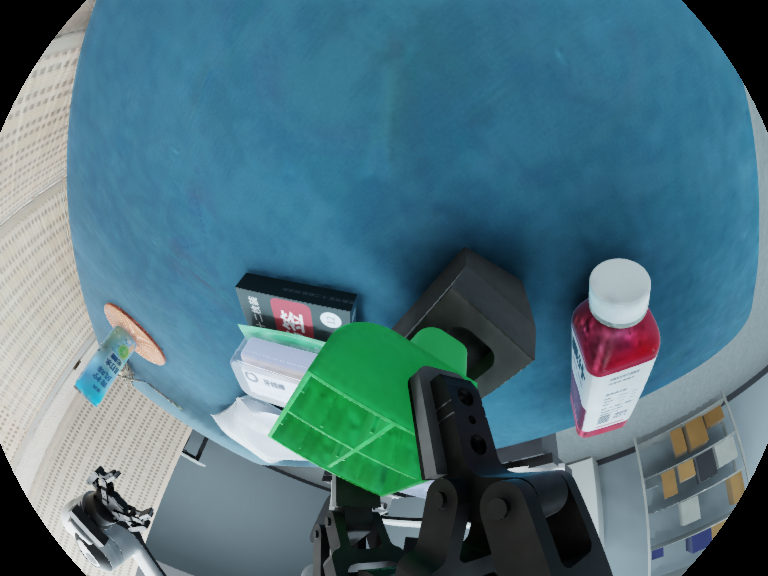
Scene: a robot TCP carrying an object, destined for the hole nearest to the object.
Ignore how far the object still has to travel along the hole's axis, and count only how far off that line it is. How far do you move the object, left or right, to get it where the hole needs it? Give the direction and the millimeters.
12.5 mm right
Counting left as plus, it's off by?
12.5 mm
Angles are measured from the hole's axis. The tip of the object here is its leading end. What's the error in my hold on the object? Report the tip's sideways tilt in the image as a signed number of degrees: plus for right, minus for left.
-14°
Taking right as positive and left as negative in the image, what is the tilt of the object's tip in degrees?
-14°
